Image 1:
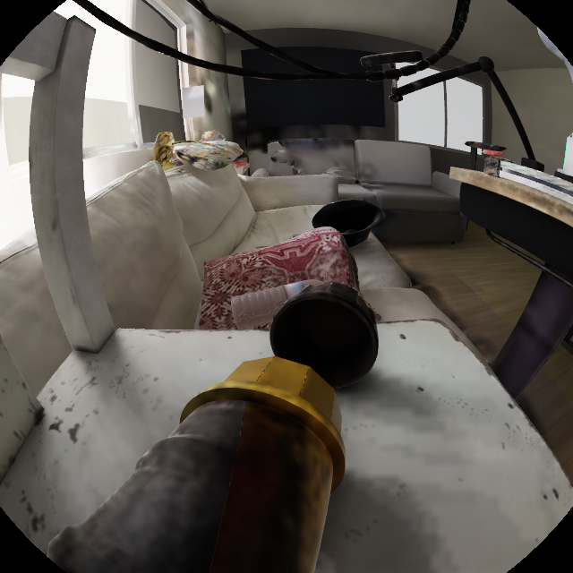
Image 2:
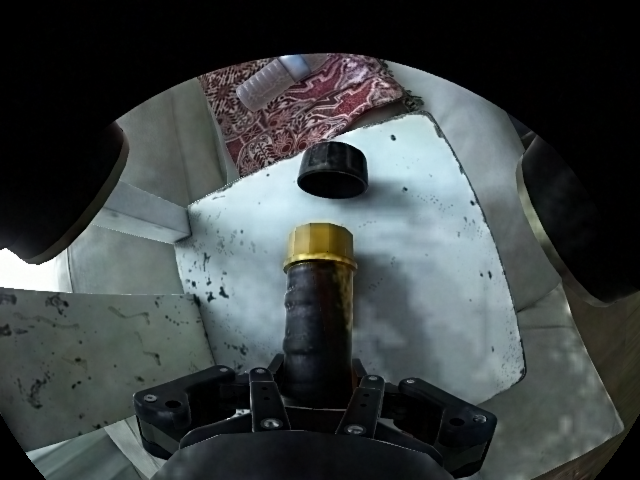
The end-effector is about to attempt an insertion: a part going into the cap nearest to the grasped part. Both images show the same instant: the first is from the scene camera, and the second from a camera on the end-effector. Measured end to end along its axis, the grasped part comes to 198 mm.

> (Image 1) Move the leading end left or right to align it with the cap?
right

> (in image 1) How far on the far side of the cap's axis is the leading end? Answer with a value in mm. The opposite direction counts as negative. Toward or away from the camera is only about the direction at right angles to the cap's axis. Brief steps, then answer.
Image 1: leading end at (278,412), cap at (320,346)
Image 2: leading end at (321,238), cap at (332,186)
Let g be the gap along the axis, d the offset away from image 1's camera, and s the offset to the right in image 1
s ≈ -4.2 mm
In image 1 it looks 28.8 mm out along the axis: 0.58 g + 0.81 d + 0.03 s = 28.8
In image 2 it looks 37.5 mm out along the axis: 0.92 g + 0.4 d + 0.04 s = 37.5
Solving: g = 36.9 mm, d = 9.3 mm
So: 9.3

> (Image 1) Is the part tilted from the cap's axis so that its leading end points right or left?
left

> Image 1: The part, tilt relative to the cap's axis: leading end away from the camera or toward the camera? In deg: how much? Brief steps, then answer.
If it were straight, the part would be seen about 53° from end-on
It's seen about 39° from end-on
Its tail end leans 53 - 39 = 14° toward the camera, so its leading end points away from the camera
So: away, 14°
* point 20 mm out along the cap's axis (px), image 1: (309,373)
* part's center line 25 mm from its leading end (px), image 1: (256,458)
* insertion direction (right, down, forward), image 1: [0.34, -0.33, 0.88]
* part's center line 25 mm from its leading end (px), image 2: (320,271)
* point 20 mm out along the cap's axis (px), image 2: (330,212)
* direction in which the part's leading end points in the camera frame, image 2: [0.02, -0.90, 0.43]
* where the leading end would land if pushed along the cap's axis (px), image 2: (325,190)
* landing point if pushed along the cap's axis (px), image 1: (306,356)
